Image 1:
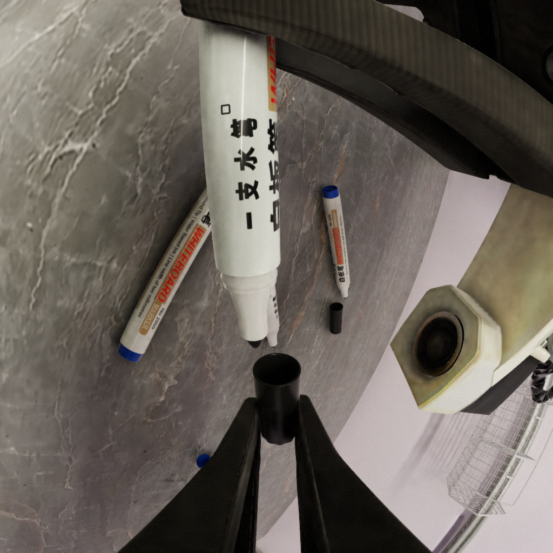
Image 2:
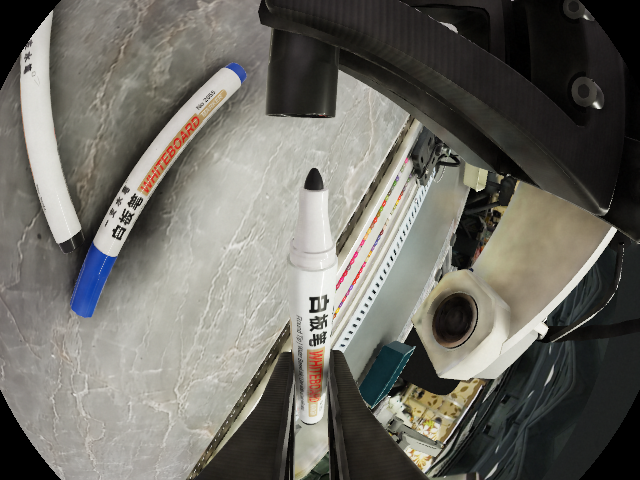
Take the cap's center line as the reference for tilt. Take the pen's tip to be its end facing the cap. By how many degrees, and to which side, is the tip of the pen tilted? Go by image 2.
2° to the left
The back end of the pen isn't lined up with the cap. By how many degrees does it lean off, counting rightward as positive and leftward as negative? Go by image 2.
+2°
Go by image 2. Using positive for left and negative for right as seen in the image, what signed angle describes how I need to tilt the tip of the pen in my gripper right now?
-2°
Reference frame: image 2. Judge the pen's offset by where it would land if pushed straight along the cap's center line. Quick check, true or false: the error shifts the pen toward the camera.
False
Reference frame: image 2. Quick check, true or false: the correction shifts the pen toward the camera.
True
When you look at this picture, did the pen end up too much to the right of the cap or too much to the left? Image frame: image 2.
right
